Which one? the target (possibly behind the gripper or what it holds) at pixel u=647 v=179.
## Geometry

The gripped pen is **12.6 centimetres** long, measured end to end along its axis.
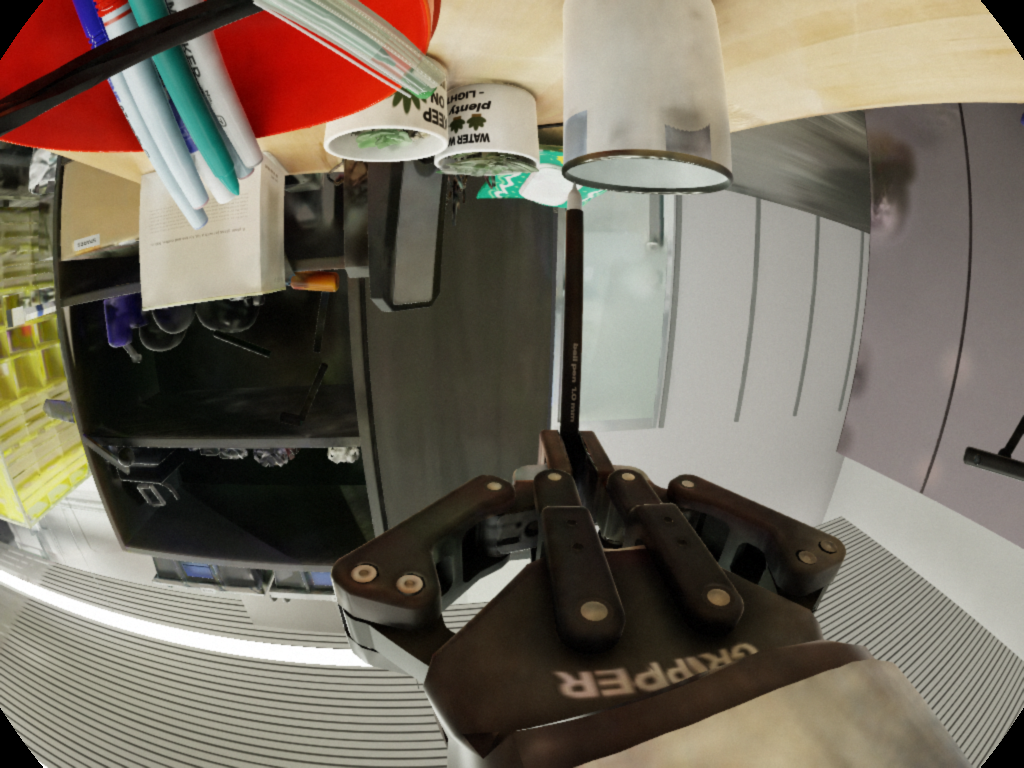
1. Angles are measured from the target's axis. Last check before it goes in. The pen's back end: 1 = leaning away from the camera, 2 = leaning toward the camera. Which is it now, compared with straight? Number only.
2
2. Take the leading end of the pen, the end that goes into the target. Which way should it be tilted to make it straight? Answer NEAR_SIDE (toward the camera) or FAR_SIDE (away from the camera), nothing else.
NEAR_SIDE
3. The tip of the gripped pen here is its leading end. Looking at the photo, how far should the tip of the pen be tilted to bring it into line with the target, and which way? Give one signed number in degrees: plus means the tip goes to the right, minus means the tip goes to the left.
2.0°
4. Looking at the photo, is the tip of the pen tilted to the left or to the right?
To the left.
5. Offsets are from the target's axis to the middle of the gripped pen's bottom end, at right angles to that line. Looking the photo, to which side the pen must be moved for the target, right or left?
Right
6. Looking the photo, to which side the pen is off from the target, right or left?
Left
